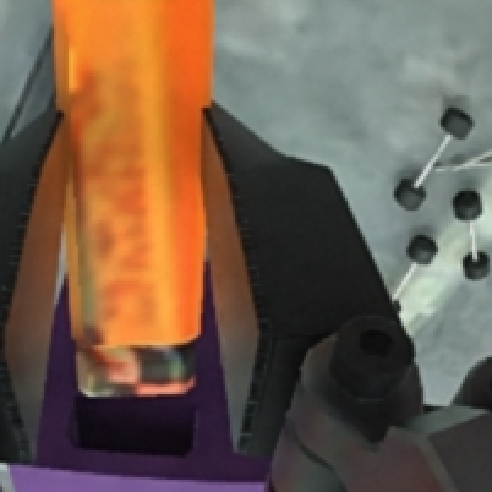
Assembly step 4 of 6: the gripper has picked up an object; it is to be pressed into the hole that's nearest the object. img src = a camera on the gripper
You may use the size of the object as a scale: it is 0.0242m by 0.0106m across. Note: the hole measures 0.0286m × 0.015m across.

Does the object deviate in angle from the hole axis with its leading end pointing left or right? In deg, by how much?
0°
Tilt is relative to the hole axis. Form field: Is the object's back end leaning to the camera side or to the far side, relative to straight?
The back end leans 6° to the far side.
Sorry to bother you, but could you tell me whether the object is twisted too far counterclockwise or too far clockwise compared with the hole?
Counterclockwise
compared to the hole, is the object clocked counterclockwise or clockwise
counterclockwise
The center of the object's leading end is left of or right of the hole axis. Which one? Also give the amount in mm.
right, 0.7 mm
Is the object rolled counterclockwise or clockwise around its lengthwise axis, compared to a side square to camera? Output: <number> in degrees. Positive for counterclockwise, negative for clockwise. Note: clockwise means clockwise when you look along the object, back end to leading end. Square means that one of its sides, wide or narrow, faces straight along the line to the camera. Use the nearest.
2
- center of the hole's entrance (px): (132, 426)
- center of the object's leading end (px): (135, 384)
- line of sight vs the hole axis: 37°
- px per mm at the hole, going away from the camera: 3.5
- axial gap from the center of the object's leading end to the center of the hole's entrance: 14.3 mm
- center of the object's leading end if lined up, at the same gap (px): (132, 385)
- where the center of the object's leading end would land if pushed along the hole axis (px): (135, 425)
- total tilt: 6°
